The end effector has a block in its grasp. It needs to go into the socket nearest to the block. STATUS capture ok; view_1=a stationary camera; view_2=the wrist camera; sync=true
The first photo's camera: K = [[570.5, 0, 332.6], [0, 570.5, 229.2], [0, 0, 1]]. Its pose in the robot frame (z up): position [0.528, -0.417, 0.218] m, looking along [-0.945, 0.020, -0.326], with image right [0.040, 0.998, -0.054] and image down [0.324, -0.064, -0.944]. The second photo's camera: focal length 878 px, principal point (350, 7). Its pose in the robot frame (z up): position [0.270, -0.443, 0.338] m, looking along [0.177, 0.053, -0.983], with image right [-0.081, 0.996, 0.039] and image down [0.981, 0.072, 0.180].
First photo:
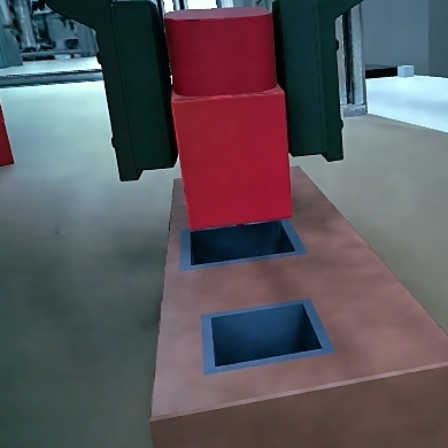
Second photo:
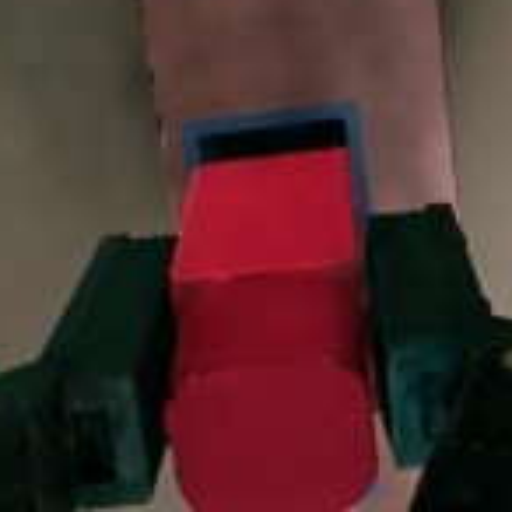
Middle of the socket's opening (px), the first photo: (239, 241)
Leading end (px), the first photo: (237, 203)
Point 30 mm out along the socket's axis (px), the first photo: (229, 152)
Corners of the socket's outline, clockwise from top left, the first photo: (190, 231), (280, 220), (295, 251), (190, 265)
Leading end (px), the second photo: (281, 224)
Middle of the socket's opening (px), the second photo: (280, 197)
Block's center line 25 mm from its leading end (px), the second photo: (279, 299)
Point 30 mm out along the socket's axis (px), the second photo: (274, 260)
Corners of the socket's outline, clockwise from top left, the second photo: (197, 135), (344, 117), (361, 257), (218, 275)
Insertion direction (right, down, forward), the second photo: [-0.04, -0.18, 0.98]
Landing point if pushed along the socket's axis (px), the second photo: (284, 199)
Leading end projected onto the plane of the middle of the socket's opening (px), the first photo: (242, 241)
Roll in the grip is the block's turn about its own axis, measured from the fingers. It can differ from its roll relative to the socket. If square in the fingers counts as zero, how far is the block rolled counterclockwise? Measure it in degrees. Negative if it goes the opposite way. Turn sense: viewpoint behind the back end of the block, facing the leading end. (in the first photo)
1
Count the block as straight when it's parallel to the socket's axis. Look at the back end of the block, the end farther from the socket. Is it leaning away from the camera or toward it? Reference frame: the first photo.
Toward it
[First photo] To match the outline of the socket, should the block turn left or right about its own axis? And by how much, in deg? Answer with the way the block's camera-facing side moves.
0°
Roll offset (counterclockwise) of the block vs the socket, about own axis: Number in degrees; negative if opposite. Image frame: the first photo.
0
